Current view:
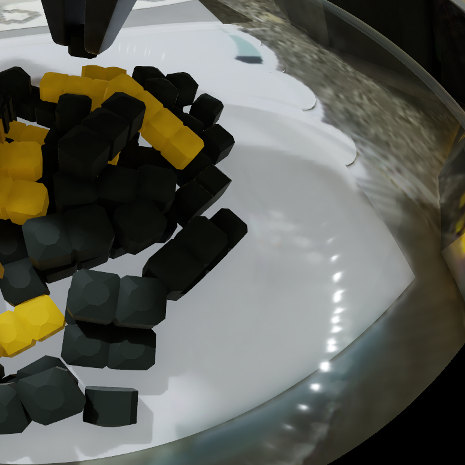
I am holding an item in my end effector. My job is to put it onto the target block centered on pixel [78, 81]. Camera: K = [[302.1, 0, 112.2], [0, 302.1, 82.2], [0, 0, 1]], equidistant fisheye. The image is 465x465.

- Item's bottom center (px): (84, 50)
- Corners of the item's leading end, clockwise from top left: (75, 41), (102, 45), (95, 59), (66, 55)
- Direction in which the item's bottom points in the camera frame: [-0.04, 0.79, 0.61]
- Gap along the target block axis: 3.5 mm
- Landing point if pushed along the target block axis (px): (84, 60)
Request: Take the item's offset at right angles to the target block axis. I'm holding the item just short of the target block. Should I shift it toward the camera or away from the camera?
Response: I should shift it toward the camera.
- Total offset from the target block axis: 10.8 mm
